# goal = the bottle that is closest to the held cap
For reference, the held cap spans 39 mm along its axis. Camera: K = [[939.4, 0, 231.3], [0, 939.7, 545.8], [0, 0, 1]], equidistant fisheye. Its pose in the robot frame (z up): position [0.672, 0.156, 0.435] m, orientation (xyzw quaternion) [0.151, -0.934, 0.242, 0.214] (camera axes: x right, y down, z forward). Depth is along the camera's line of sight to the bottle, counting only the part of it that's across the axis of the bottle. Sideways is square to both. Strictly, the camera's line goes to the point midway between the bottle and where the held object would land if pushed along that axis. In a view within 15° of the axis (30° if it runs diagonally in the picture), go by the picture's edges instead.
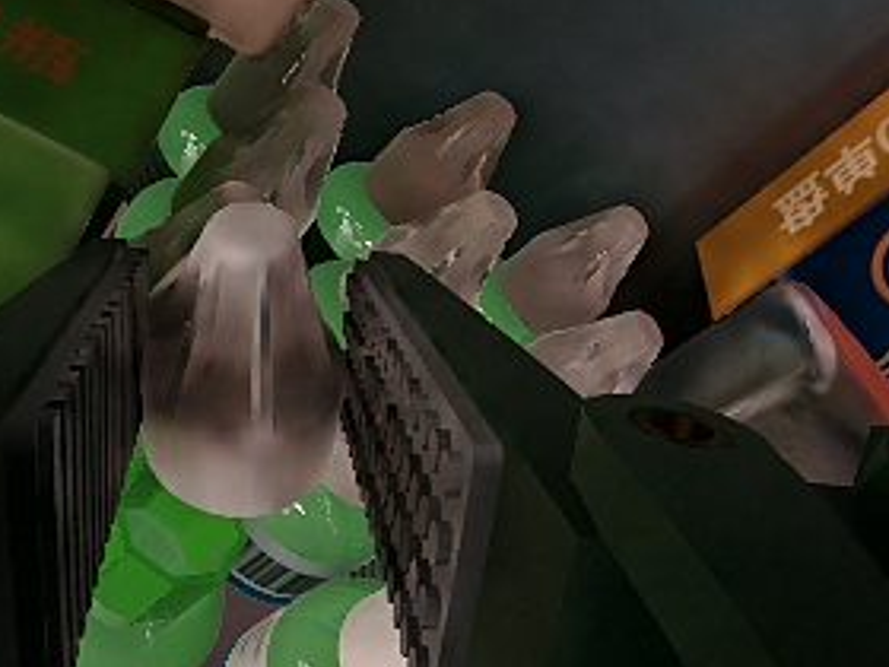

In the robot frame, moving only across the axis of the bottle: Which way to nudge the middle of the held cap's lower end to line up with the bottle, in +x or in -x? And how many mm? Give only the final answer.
1.5 mm +x

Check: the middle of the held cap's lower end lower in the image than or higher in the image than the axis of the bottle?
higher

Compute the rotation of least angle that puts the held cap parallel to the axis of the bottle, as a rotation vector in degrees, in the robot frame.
[4, -26, 0]

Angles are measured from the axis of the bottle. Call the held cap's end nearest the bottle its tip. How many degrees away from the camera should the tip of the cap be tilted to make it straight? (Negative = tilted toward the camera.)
-16°

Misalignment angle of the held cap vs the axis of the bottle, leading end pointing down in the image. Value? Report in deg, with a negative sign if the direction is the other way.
+22

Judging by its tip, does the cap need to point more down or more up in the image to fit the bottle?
up

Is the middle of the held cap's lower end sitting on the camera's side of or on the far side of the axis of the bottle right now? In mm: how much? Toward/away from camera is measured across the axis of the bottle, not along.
9.3 mm to the far side

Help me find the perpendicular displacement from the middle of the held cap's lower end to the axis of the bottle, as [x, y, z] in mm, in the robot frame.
[1.5, 9.6, 0.0]
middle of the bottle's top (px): (181, 518)
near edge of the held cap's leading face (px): (183, 502)
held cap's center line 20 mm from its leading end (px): (245, 341)
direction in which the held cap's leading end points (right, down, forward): [-0.03, 0.46, 0.89]
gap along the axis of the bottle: 11.1 mm
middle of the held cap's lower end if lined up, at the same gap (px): (217, 484)
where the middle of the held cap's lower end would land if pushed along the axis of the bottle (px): (203, 469)
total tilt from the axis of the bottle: 27°
